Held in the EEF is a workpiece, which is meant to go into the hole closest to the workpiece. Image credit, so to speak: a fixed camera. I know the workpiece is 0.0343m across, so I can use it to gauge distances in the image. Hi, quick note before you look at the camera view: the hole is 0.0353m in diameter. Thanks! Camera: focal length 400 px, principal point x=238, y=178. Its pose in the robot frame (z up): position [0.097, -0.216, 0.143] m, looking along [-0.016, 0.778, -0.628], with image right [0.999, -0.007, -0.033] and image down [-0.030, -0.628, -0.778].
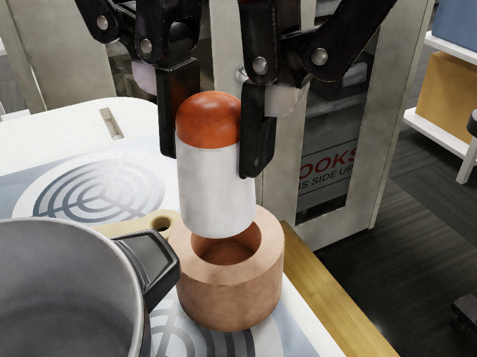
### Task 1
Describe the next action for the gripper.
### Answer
Shift the workpiece 2.6 mm to the right and 3.1 mm further from the camera. Then slide it straight in.

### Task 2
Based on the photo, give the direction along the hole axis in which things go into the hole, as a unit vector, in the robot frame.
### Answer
[0.00, 0.00, -1.00]

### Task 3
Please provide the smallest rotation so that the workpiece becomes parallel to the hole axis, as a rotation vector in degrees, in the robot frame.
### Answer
[0, -1, 0]

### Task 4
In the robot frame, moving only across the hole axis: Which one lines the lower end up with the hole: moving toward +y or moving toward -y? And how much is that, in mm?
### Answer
+y, 3.3 mm

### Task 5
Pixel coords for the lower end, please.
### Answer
x=218, y=213

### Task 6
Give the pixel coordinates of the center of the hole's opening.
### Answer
x=226, y=237

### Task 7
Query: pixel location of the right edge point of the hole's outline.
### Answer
x=261, y=234

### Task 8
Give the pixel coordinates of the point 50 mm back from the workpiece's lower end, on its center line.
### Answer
x=212, y=118

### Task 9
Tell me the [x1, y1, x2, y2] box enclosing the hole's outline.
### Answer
[190, 212, 261, 265]

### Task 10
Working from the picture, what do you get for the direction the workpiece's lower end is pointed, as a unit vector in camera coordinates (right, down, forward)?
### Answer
[0.02, 0.78, 0.62]

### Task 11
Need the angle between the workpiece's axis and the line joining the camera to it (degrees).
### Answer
47 deg

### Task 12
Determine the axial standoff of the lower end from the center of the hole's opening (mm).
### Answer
19.7 mm

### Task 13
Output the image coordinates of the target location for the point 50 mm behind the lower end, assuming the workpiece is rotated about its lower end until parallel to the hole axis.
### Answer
x=210, y=118

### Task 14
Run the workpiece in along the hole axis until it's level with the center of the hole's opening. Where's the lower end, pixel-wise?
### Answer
x=221, y=242
